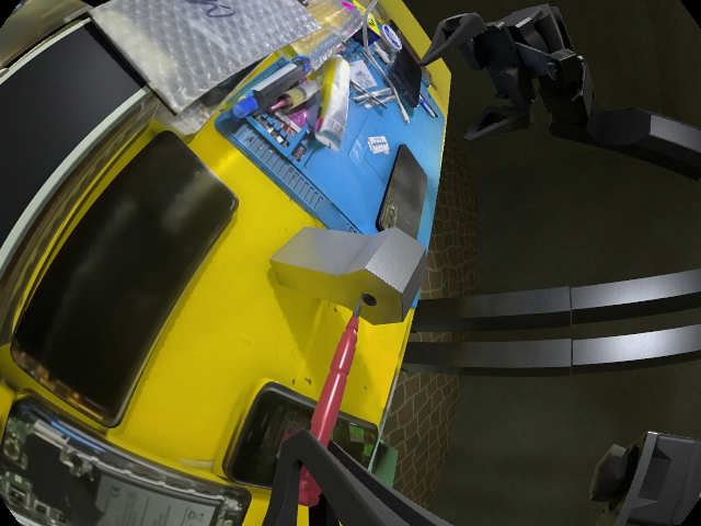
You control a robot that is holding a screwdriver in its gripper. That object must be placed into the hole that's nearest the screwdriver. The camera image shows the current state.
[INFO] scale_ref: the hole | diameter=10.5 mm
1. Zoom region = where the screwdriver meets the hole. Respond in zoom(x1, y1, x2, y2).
zoom(300, 250, 410, 360)
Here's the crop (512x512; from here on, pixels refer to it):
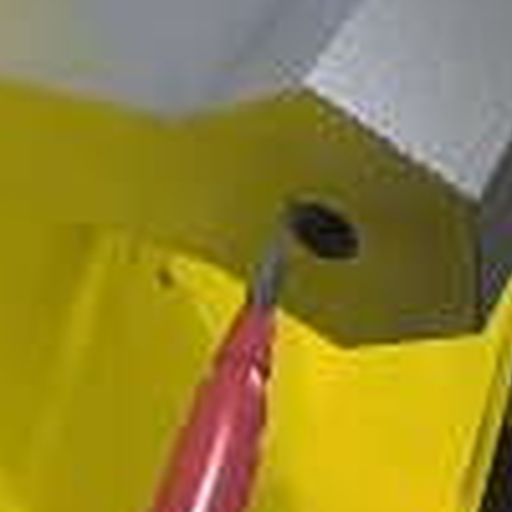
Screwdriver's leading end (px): [292, 193]
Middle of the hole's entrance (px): [322, 232]
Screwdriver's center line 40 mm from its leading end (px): [211, 464]
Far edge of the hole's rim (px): [309, 250]
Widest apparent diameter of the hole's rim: 79 px
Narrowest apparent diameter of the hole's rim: 47 px
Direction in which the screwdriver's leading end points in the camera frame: [0.25, -0.70, 0.67]
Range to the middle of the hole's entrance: 18.0 cm
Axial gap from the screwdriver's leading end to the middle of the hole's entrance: 2.6 mm
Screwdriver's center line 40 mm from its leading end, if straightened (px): [128, 426]
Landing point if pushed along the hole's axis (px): [301, 180]

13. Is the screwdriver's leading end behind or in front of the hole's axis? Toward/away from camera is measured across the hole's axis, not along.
In front

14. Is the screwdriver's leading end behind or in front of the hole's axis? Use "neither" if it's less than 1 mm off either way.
In front

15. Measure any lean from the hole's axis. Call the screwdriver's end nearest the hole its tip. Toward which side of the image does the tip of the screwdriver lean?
Left

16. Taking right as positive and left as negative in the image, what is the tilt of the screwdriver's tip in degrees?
-15°
